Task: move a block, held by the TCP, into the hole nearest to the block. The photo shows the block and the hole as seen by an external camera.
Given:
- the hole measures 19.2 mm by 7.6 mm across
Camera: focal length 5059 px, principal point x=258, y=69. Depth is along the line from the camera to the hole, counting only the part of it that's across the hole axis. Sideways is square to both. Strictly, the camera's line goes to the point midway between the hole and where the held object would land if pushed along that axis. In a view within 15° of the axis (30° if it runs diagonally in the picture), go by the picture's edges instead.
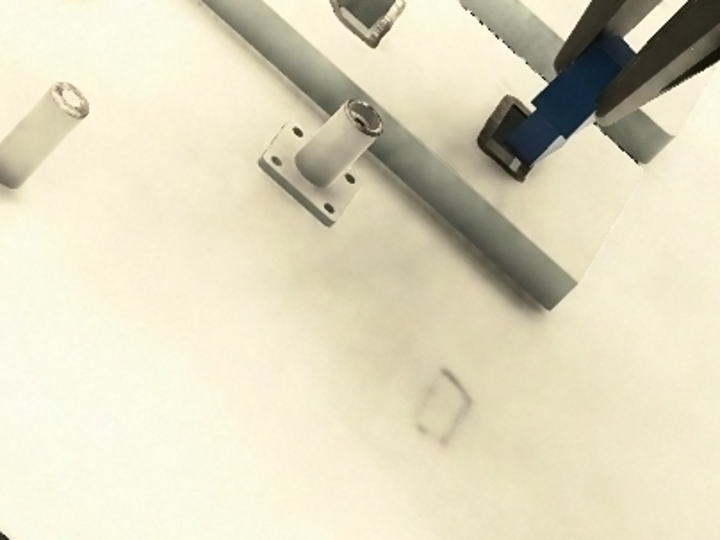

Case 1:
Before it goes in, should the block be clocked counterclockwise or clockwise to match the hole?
counterclockwise
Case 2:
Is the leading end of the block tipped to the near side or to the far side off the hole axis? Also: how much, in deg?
4 degrees to the near side
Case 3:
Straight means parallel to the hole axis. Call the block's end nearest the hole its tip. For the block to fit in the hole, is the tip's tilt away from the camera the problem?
No
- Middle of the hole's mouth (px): x=514, y=137
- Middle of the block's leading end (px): x=533, y=144
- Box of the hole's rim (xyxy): [484, 102, 543, 173]
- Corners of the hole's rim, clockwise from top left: x=512, y=102, x=543, y=129, x=516, y=173, x=484, y=145
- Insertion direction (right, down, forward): [-0.59, 0.63, 0.51]
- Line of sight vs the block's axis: 65 degrees
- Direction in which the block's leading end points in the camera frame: [-0.61, 0.66, 0.44]
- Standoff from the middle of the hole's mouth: 2.2 mm
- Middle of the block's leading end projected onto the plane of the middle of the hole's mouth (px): x=525, y=152
